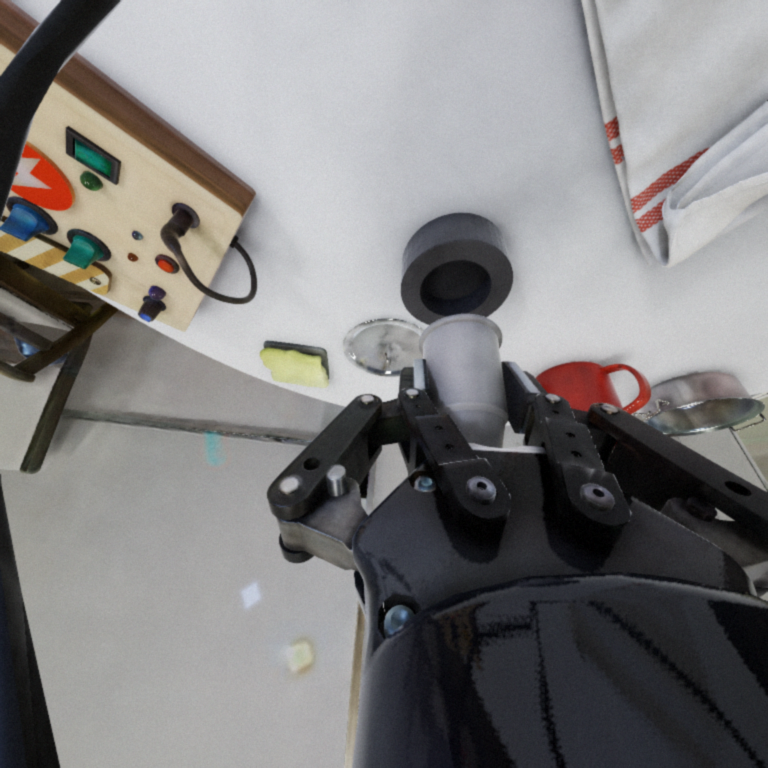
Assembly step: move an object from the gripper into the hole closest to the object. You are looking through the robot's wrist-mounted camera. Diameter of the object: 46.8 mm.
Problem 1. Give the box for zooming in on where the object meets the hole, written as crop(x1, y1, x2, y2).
crop(310, 160, 670, 520)
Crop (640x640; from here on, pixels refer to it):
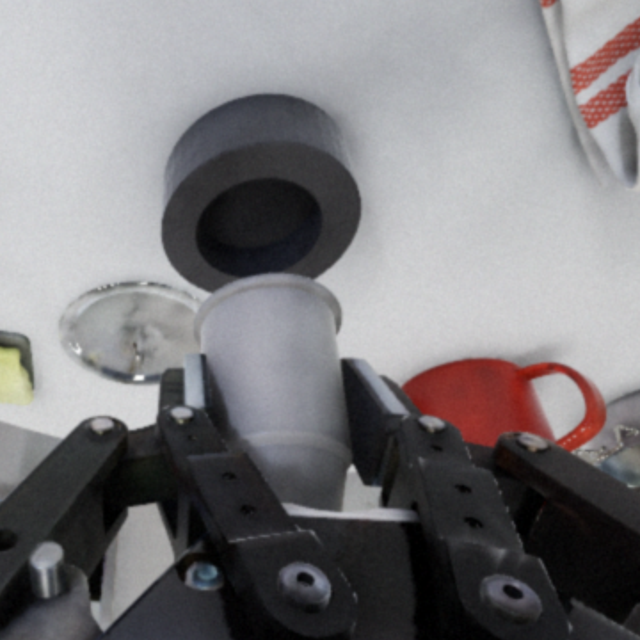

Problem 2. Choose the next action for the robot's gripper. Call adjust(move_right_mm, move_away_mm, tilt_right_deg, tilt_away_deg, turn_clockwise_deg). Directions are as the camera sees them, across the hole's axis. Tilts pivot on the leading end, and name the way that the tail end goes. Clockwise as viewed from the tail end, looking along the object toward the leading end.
adjust(0.4, 13.0, 0, -1, 0)

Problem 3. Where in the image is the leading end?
(264, 321)

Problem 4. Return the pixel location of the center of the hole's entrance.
(257, 232)

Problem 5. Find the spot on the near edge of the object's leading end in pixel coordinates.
(259, 271)

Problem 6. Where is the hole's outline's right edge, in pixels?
(322, 221)

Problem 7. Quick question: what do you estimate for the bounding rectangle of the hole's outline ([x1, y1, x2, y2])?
[195, 178, 322, 277]

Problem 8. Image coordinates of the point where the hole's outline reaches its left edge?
(196, 243)

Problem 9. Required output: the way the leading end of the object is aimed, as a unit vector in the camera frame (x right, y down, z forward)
[0.07, -0.85, 0.52]

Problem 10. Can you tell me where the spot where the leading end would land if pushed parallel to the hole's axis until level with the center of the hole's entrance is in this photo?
(253, 206)
